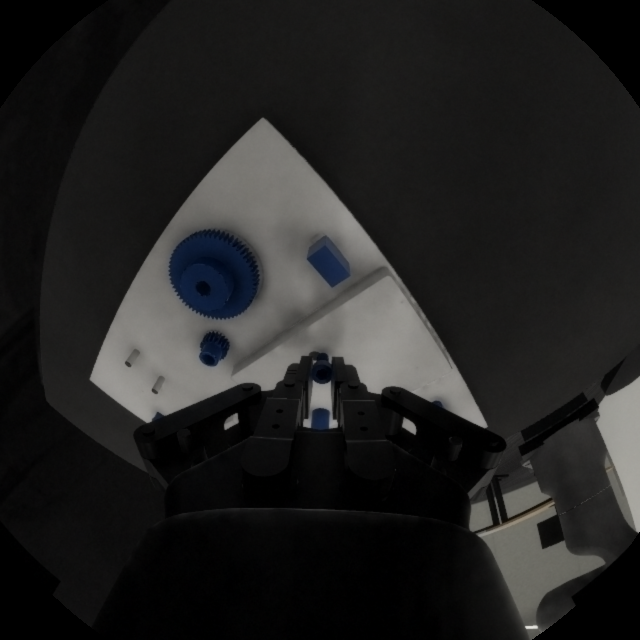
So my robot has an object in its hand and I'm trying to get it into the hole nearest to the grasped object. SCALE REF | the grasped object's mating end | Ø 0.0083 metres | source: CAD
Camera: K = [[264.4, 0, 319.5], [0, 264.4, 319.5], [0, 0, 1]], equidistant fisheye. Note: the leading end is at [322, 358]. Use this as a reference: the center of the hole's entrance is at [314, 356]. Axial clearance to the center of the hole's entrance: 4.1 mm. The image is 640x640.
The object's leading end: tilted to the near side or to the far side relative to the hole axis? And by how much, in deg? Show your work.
If it were straight, the object would be seen about 45° from end-on
It's seen about 21° from end-on
Its rear end leans 45 - 21 = 24° to the near side, so its leading end points to the far side
Answer: 24° to the far side

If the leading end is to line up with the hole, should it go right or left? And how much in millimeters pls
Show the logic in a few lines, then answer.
Leading end at [322, 358], hole at [314, 356]
Gap along the axis ≈ 4.1 mm
Pushed straight in, it lands at [322, 354]
Its miss has a component of 7.9 px right
Scale that way ≈ 1.42 px/mm
Offset = 7.9 / 1.42 = 5.6 mm
Answer: 5.6 mm left

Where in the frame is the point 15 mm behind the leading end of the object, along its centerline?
[322, 366]

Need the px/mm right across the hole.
1.4

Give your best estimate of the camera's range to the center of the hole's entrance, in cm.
18.8 cm

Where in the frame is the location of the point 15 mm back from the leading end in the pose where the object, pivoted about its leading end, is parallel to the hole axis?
[321, 374]
